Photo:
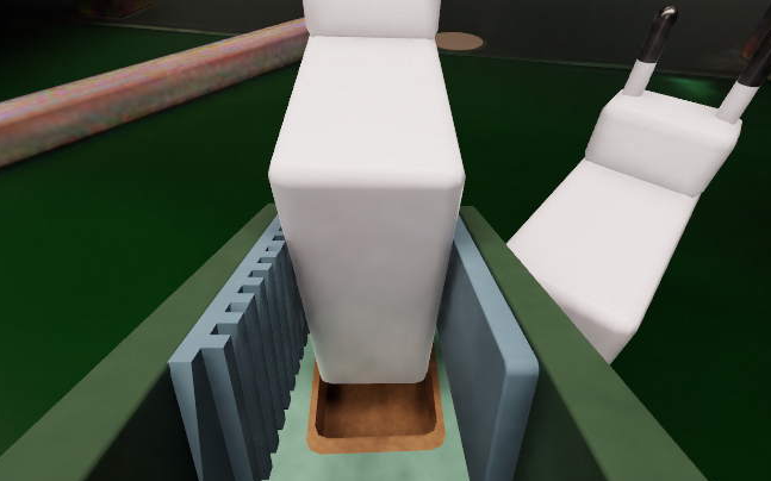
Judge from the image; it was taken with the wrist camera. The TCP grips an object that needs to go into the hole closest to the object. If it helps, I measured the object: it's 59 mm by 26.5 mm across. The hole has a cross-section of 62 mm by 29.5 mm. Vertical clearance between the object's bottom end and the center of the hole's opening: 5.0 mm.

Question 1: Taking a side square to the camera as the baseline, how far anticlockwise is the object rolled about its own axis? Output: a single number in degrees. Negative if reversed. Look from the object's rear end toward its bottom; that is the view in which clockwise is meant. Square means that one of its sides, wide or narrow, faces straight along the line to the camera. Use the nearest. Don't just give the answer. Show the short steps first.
Across its bottom, its midline runs from (332, 294) to (417, 294)
Square to the camera, that would run from (332, 295) to (417, 293)
So it's rolled about 1° clockwise
=> -1
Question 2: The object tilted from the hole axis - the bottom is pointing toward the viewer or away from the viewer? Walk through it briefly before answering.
If it were straight, the object would be seen about 41° from end-on
It's seen about 38° from end-on
Its rear end leans 41 - 38 = 3° toward the viewer, so its bottom points away from the viewer
=> Away
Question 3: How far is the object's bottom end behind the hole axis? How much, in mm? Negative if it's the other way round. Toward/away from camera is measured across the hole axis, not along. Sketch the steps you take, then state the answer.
Bottom at (374, 294), hole at (375, 329)
Gap along the axis ≈ 5.0 mm
Pushed straight in, it lands at (375, 305)
Its miss has a component of 24.3 px away from the viewer
Scale that way ≈ 2.68 px/mm
Offset = 24.3 / 2.68 = 9.1 mm
=> 9.1
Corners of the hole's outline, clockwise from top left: (331, 256), (417, 254), (438, 434), (313, 439)
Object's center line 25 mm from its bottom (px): (373, 232)
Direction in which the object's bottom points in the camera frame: [-0.03, 0.63, 0.78]
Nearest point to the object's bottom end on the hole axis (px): (374, 319)
